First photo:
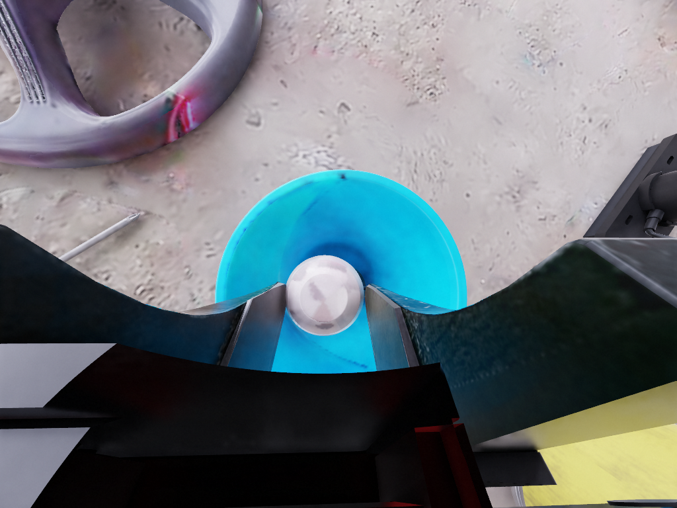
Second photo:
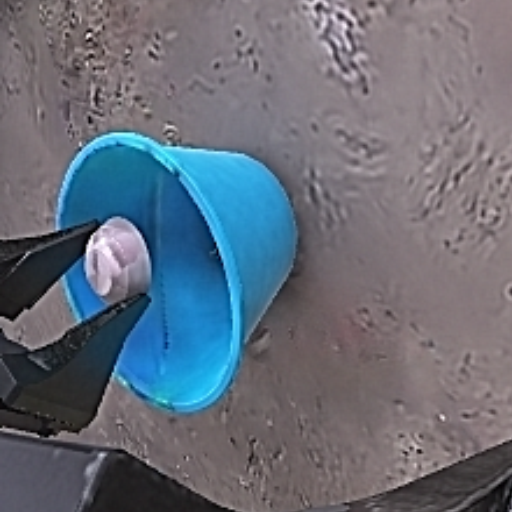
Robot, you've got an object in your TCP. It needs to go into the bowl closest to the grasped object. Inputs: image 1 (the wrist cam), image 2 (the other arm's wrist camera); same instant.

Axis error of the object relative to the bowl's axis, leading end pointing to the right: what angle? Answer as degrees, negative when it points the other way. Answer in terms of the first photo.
3.8
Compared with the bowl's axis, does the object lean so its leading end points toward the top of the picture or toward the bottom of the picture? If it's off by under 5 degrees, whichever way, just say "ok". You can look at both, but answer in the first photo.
ok
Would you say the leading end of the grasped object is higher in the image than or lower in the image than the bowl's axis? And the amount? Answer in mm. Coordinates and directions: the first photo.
lower, 1.2 mm
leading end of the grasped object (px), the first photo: [324, 294]
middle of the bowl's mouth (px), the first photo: [346, 290]
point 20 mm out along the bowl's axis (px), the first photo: [350, 293]
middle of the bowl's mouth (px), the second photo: [155, 271]
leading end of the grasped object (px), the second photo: [124, 261]
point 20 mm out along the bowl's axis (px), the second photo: [132, 283]
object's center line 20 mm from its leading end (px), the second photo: [100, 271]
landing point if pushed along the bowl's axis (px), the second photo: [139, 254]
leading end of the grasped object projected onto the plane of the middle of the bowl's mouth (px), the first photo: [323, 292]
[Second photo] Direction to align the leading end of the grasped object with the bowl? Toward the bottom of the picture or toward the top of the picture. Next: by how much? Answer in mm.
down, 13.4 mm
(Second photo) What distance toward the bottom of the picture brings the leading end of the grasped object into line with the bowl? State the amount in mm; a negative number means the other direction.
13.4
